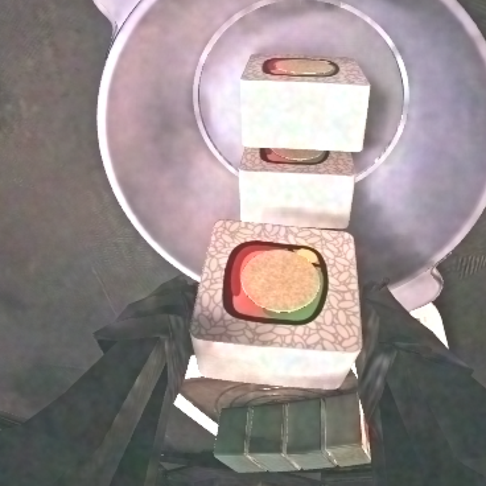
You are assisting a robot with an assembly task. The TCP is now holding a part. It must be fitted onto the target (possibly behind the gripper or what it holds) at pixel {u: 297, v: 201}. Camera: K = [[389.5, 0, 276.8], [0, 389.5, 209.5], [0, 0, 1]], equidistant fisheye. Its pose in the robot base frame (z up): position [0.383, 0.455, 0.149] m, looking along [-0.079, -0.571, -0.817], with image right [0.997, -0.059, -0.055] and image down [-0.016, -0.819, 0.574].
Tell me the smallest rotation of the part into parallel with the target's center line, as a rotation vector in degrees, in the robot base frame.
[-7, 1, 0]
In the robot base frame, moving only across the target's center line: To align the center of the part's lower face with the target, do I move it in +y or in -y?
-y
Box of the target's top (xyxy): [240, 171, 355, 229]
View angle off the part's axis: 39.0°
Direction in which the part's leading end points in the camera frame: [0.07, -0.67, 0.74]
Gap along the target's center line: 6.4 mm
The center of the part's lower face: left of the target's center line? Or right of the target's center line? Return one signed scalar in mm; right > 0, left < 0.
-3.6
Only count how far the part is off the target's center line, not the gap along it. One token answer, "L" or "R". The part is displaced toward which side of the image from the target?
L
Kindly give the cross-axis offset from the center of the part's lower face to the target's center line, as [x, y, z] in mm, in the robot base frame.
[2.9, -9.1, 0.0]
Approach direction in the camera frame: [0.06, -0.57, 0.82]
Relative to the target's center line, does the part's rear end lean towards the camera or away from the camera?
Away
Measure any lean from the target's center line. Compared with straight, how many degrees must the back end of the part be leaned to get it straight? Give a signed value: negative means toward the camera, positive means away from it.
-7.0°
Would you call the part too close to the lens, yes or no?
Yes
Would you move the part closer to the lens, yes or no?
No
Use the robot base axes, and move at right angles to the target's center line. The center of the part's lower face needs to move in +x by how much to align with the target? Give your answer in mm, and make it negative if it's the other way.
2.9
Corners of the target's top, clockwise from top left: (240, 171), (355, 175), (347, 229), (243, 226)
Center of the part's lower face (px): (286, 188)
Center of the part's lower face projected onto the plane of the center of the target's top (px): (286, 177)
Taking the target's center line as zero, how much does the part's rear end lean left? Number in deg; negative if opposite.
0.6
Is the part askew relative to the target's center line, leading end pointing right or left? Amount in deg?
Right, 0.6°
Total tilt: 7.0°
